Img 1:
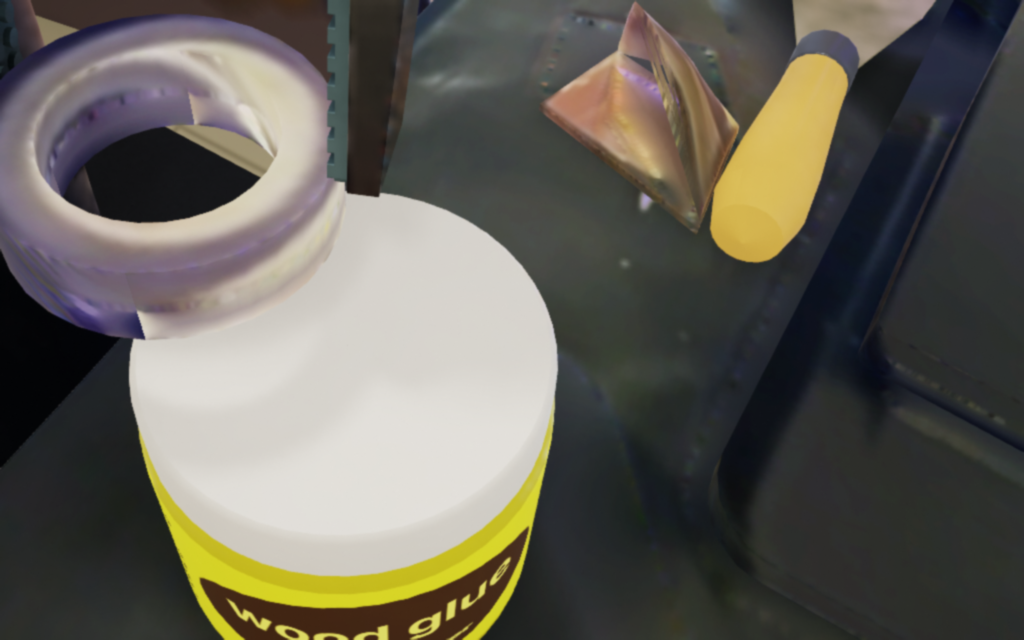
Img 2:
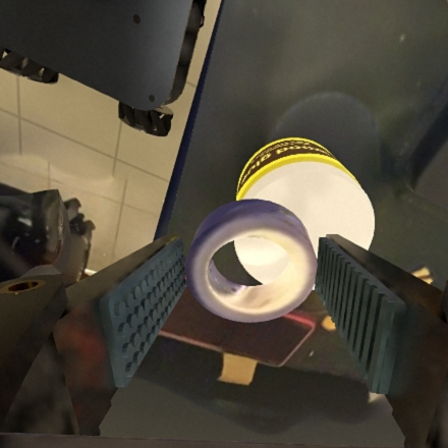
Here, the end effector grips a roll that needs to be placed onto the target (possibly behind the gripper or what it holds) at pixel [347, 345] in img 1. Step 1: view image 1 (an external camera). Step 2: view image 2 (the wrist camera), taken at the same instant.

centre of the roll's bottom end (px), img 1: (177, 205)
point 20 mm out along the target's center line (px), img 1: (343, 277)
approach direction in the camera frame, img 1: [-0.08, 0.57, 0.82]
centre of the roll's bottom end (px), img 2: (250, 255)
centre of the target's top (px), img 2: (302, 240)
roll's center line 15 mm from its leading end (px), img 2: (251, 273)
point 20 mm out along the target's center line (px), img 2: (308, 260)
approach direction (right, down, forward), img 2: [0.04, -0.59, 0.81]
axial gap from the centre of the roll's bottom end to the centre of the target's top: 25 mm
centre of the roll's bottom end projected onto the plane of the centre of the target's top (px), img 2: (251, 230)
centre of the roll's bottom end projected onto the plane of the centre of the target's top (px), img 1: (199, 297)
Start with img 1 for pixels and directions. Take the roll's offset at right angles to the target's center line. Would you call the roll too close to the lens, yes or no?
No
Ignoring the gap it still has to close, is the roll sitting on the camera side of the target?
No
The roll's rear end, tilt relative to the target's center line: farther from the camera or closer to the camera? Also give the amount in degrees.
0 deg
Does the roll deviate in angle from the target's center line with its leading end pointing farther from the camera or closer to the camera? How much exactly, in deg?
0 deg
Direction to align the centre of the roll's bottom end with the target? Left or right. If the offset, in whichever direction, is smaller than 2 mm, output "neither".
right
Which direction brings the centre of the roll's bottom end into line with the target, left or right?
right
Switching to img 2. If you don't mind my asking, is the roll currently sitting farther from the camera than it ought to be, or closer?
closer
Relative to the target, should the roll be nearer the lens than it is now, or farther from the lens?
Farther
